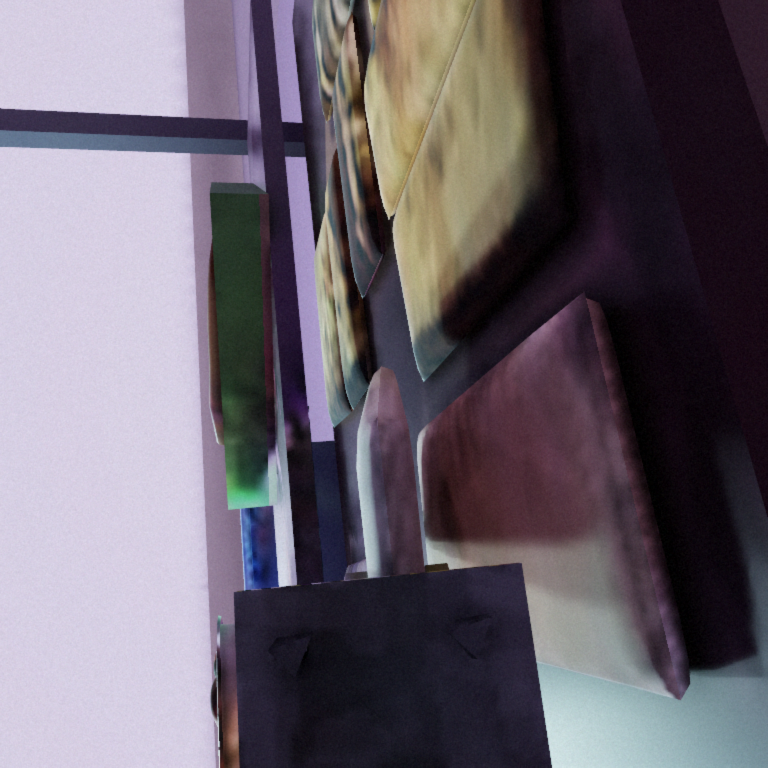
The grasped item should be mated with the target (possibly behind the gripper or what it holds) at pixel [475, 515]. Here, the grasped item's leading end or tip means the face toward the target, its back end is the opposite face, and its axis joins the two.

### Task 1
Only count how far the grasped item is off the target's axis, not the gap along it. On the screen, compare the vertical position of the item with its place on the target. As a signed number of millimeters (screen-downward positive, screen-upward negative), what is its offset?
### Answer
-0.6 mm

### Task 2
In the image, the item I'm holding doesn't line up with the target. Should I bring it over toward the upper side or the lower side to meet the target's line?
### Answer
lower

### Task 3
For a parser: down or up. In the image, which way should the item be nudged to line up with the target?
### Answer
down

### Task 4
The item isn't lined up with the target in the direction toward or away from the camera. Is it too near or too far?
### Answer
Too near

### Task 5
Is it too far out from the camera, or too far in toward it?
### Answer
Too far in toward the camera, 8.2 mm.

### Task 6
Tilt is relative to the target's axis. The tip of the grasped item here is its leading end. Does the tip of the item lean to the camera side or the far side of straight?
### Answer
It leans to the camera side, by 15°.

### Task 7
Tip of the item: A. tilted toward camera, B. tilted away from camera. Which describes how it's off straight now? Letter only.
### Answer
A
